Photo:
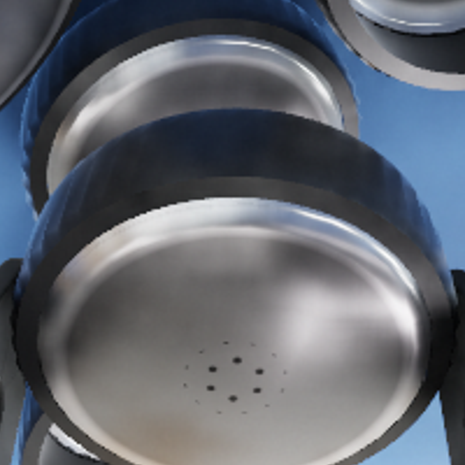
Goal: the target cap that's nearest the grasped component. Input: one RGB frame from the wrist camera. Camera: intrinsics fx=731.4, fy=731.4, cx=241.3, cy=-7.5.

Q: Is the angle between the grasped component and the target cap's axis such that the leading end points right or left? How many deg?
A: 13 deg right
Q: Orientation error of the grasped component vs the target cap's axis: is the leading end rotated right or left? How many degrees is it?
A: 13 deg right
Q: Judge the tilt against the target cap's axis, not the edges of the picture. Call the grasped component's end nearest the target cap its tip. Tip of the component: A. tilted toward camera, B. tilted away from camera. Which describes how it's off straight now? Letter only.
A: B
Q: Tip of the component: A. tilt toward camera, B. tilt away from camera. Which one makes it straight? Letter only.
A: A
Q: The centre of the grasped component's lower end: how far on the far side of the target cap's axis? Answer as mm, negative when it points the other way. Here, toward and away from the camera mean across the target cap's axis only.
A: +3.2
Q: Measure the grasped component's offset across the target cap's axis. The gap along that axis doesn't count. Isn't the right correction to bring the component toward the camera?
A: Yes
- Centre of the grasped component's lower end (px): [235, 276]
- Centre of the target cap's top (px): [207, 179]
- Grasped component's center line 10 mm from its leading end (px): [235, 335]
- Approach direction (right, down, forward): [-0.24, -0.44, 0.86]
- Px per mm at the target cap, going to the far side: 4.7
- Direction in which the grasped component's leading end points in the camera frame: [-0.01, -0.40, 0.92]
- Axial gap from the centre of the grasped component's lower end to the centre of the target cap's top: 17.2 mm
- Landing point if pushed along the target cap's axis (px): [210, 194]
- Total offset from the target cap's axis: 3.2 mm
